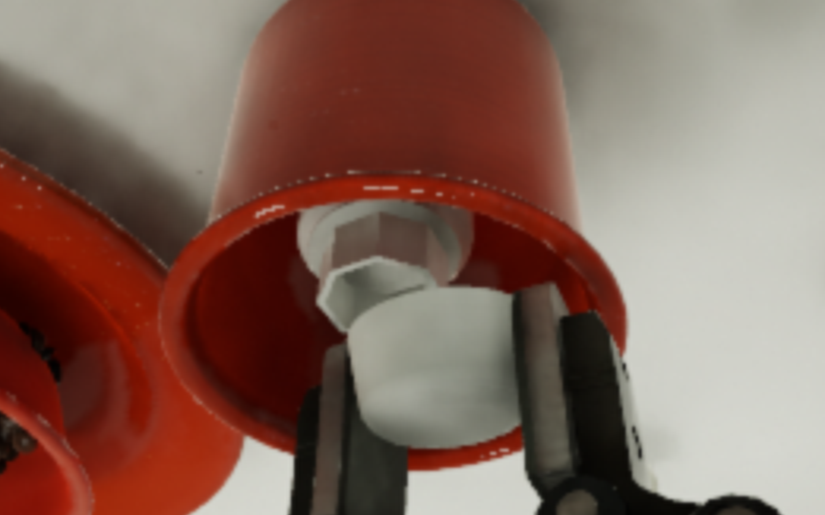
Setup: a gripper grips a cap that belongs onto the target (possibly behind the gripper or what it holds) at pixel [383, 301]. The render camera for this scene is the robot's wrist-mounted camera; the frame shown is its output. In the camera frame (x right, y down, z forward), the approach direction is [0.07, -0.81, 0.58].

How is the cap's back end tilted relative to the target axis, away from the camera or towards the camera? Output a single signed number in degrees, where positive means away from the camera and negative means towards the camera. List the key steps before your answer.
Leading end at (439, 333)
10 mm back along its center line: (445, 385)
If it were straight, that would be at (439, 379)
The difference has a component of 7.3 px away from the camera
At about 3.47 px/mm, that's 7.3 / 3.47 = 2.1 mm
Its back end leans asin(2.1 / 10) = 12° that way, so its leading end points towards the camera
So: 12
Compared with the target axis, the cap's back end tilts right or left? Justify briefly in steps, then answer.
Leading end at (439, 333)
10 mm back along its center line: (445, 385)
If it were straight, that would be at (439, 379)
The difference has a component of 6.9 px right
At about 5.98 px/mm, that's 6.9 / 5.98 = 1.2 mm
Its back end leans asin(1.2 / 10) = 7° that way, so its leading end points left
So: Right
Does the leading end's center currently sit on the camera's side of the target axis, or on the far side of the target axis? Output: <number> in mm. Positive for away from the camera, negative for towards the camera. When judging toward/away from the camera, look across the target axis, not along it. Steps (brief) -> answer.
Leading end at (439, 333), target at (383, 301)
Gap along the axis ≈ 20.9 mm
Pushed straight on, it lands at (439, 246)
Its miss has a component of 56.5 px towards the camera
Scale that way ≈ 3.49 px/mm
Offset = 56.5 / 3.49 = 16.2 mm
So: -16.2
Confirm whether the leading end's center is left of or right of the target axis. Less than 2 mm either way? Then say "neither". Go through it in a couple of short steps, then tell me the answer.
Leading end at (439, 333), target at (383, 301)
Gap along the axis ≈ 20.9 mm
Pushed straight on, it lands at (439, 246)
Its miss has a component of 54.9 px right
Scale that way ≈ 5.15 px/mm
Offset = 54.9 / 5.15 = 10.7 mm
So: Right
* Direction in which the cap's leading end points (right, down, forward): [-0.06, -0.91, 0.40]
